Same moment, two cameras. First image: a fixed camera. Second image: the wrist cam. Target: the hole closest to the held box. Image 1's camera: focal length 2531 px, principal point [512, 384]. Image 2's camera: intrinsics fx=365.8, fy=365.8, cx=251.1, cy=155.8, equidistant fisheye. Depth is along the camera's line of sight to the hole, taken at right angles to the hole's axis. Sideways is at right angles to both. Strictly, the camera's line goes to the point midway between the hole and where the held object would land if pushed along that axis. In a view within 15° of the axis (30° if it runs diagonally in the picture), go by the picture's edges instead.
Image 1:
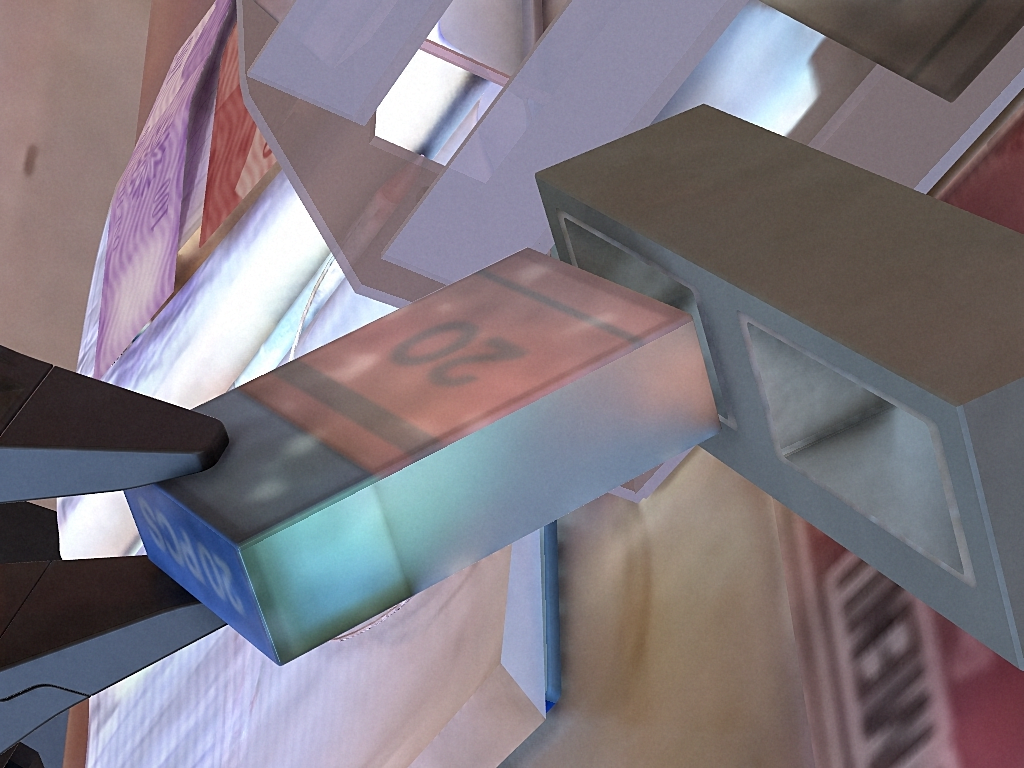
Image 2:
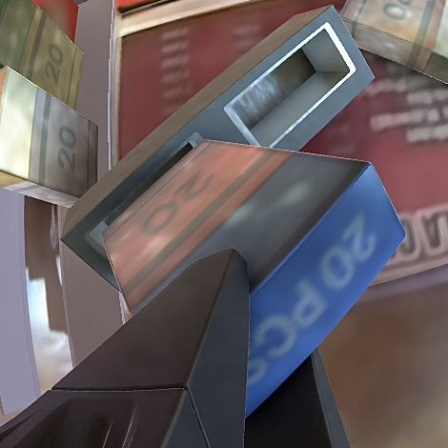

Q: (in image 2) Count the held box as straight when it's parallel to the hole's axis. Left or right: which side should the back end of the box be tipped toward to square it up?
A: Left
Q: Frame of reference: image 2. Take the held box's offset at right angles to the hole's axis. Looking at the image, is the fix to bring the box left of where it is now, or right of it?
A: The fix is to bring it left.
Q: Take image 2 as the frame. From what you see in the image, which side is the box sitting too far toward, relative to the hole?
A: The right
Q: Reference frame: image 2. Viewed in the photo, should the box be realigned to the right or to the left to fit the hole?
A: Left
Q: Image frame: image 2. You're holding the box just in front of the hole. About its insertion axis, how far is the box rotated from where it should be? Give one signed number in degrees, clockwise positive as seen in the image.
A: +2°
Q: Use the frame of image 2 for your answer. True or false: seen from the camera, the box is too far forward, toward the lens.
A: True
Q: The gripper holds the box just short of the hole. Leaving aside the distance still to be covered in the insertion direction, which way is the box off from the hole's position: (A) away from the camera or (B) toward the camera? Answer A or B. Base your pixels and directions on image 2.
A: B
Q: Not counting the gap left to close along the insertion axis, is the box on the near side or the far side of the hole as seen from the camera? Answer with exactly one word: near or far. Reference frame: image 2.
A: near
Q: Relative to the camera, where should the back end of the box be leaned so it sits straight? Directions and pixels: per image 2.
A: Away from the camera
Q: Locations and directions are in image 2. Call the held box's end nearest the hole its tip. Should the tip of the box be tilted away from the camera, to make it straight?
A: No
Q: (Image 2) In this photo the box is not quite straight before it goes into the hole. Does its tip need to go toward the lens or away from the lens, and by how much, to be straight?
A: Toward the lens, 2°
